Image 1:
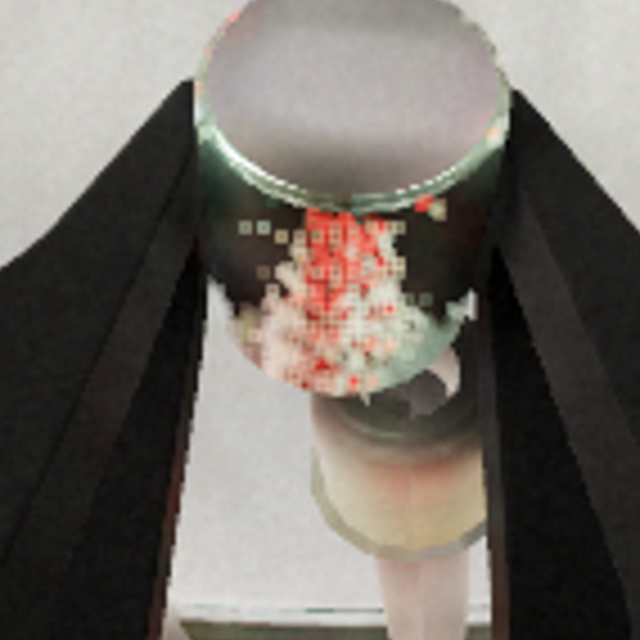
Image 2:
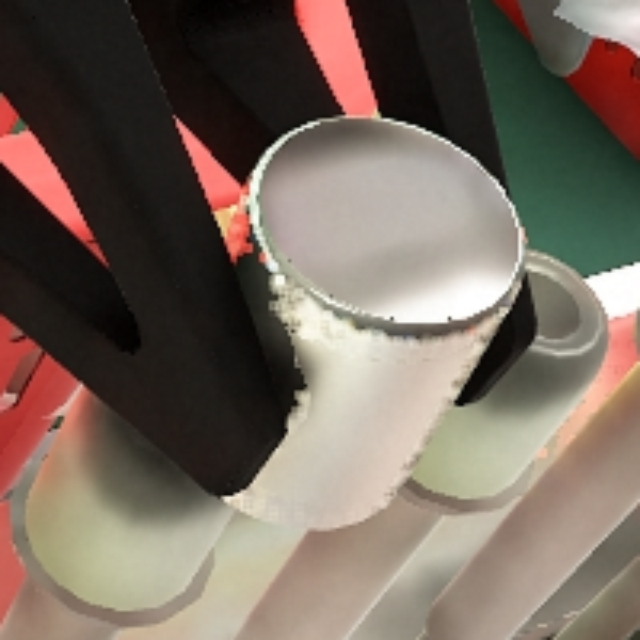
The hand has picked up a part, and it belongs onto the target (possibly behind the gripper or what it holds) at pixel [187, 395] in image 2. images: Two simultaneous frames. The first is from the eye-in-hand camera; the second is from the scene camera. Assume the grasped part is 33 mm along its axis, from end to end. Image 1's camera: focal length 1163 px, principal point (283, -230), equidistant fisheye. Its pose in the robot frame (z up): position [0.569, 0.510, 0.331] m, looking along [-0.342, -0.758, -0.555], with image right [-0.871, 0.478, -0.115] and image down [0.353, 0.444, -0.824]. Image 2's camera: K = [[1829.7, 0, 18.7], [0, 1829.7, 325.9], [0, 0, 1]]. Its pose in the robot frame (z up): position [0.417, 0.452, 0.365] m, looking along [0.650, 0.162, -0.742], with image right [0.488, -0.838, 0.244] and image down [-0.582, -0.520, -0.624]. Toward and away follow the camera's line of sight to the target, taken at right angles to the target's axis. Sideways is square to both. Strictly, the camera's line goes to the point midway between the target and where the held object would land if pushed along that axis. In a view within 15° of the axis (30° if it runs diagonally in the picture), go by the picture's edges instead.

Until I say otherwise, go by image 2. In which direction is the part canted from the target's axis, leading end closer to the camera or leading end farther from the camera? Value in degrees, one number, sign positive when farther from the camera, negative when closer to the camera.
5.1
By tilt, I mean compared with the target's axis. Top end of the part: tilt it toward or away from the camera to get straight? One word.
away
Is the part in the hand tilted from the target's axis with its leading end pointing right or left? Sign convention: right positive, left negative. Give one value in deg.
3.5
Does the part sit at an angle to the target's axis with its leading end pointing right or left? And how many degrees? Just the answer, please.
Right, 3.5°
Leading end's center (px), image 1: (341, 281)
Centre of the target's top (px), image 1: (407, 370)
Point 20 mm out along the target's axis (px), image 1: (399, 268)
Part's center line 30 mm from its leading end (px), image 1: (352, 94)
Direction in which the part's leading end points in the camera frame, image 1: [0.01, 0.83, 0.56]
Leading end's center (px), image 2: (291, 420)
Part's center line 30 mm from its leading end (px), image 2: (382, 231)
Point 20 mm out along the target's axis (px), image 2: (252, 270)
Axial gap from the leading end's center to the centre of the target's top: 4.0 mm
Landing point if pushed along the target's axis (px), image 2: (277, 443)
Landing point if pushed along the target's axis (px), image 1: (344, 301)
